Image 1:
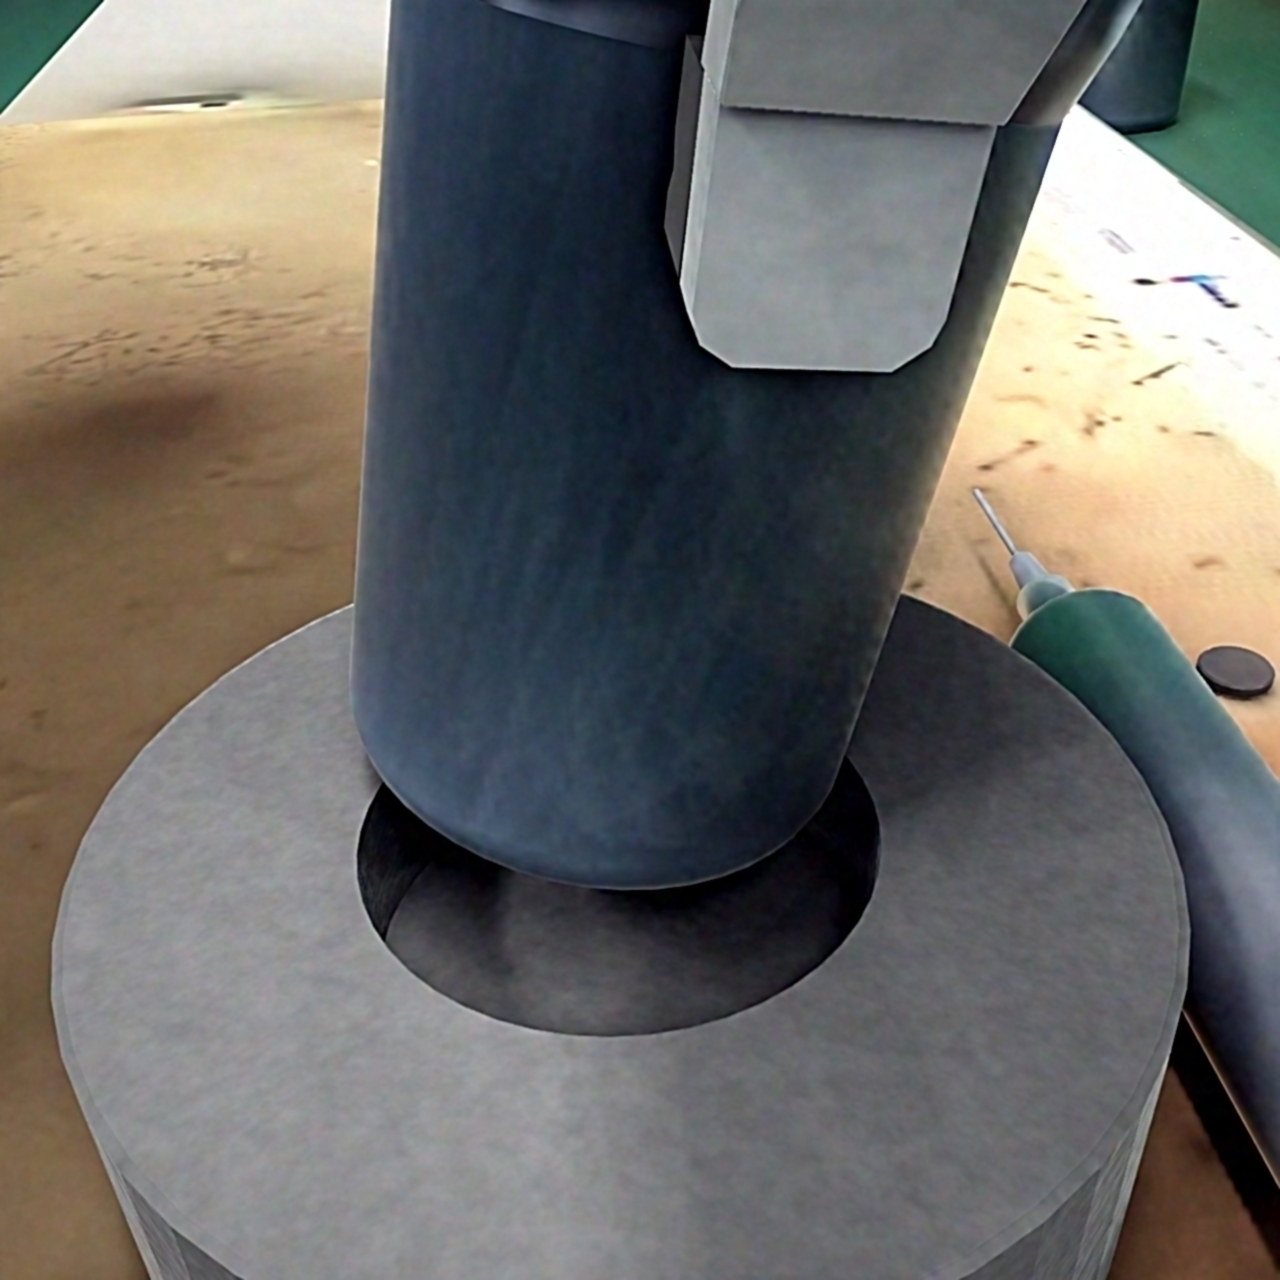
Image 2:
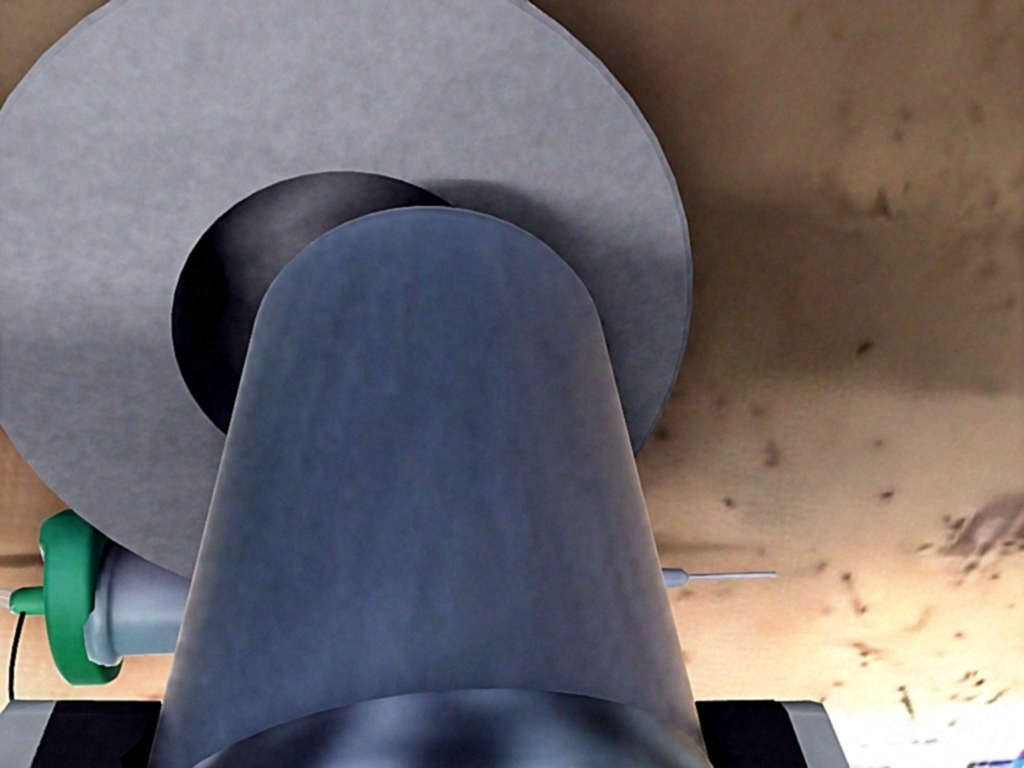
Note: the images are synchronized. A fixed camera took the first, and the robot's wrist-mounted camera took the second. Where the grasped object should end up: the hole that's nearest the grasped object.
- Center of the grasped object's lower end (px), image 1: [595, 718]
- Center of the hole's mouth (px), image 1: [618, 827]
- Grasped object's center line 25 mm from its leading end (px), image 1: [629, 550]
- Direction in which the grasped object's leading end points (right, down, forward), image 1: [-0.17, 0.78, 0.60]
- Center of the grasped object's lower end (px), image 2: [430, 349]
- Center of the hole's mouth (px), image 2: [350, 338]
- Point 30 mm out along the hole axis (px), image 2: [350, 428]
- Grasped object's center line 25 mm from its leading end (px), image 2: [431, 449]
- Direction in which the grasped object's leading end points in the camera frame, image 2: [-0.07, -0.65, 0.76]
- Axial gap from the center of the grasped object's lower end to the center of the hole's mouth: 6 mm
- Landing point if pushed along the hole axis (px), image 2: [428, 334]
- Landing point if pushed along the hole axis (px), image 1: [598, 753]
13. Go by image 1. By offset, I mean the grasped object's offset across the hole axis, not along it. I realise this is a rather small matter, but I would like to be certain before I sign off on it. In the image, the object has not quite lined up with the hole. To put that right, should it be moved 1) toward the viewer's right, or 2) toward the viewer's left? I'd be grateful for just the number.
1
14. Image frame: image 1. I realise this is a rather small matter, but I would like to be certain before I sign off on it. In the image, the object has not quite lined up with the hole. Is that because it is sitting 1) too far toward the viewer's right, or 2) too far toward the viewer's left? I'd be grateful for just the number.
2
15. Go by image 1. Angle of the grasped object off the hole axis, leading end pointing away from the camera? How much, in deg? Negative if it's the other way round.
2.8
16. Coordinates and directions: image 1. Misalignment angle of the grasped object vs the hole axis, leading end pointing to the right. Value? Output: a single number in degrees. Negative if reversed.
-11.4
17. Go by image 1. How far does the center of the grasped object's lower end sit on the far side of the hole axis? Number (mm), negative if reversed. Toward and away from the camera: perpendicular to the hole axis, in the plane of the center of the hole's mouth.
14
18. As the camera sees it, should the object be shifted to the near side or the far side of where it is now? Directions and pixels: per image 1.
the near side
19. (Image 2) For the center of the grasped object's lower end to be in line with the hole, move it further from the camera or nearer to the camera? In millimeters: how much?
0 mm
